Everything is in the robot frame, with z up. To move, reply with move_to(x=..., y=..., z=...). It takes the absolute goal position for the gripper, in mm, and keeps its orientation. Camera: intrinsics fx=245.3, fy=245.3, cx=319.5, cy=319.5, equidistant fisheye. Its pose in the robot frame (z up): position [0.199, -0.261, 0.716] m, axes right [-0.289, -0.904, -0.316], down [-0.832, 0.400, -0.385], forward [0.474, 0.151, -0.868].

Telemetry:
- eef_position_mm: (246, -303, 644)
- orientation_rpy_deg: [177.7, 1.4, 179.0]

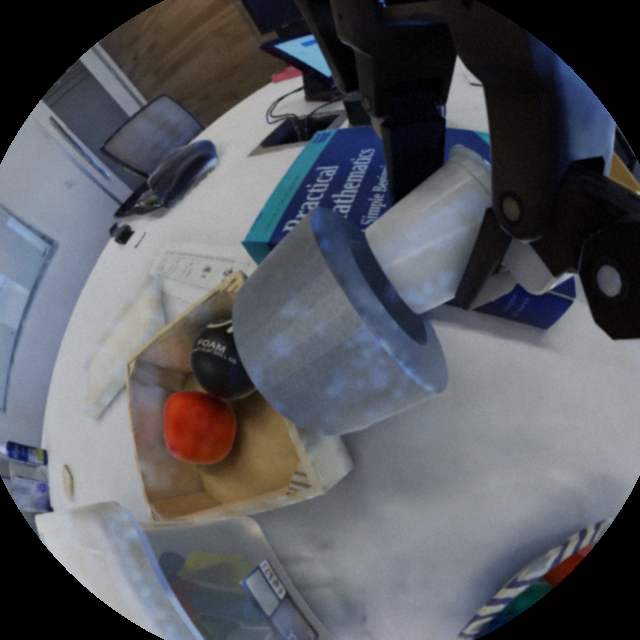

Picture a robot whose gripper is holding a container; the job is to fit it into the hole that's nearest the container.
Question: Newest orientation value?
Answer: [177.7, 1.4, 179.0]
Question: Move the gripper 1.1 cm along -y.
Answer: move_to(x=246, y=-314, z=644)
